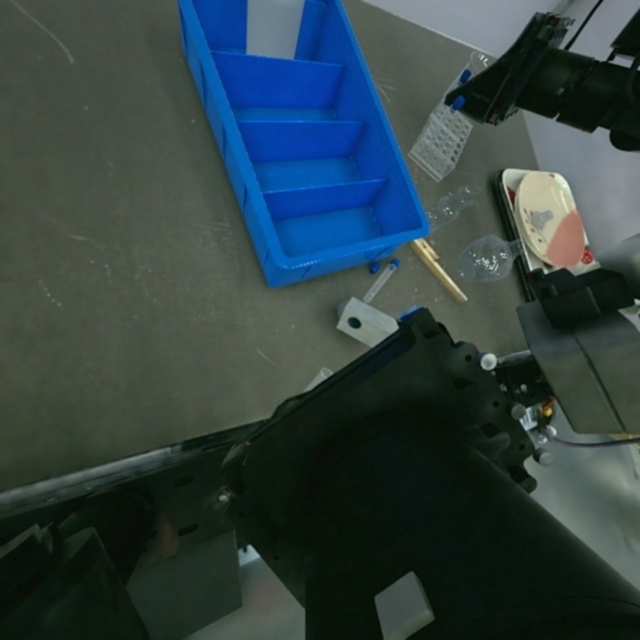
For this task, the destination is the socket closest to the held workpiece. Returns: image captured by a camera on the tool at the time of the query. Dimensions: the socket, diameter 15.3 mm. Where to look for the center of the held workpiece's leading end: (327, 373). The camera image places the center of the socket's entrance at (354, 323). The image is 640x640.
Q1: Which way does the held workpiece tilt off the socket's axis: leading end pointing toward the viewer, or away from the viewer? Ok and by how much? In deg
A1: Can't tell exactly from this view: probably between 4° toward and 26° away. I'd look again from closer, or from another side.
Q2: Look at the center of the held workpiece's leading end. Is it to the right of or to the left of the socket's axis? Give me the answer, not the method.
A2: Right
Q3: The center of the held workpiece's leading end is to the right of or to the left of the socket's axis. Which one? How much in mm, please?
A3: 4 mm right
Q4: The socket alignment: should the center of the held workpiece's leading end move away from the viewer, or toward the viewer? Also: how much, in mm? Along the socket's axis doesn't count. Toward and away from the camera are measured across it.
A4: 4 mm away
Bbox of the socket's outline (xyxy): [348, 317, 360, 328]
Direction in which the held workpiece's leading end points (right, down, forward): [0.55, -0.47, 0.69]
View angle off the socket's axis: 44°
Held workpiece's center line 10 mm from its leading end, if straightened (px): (322, 381)
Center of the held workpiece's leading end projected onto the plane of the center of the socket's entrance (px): (358, 322)
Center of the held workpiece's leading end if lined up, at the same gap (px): (322, 372)
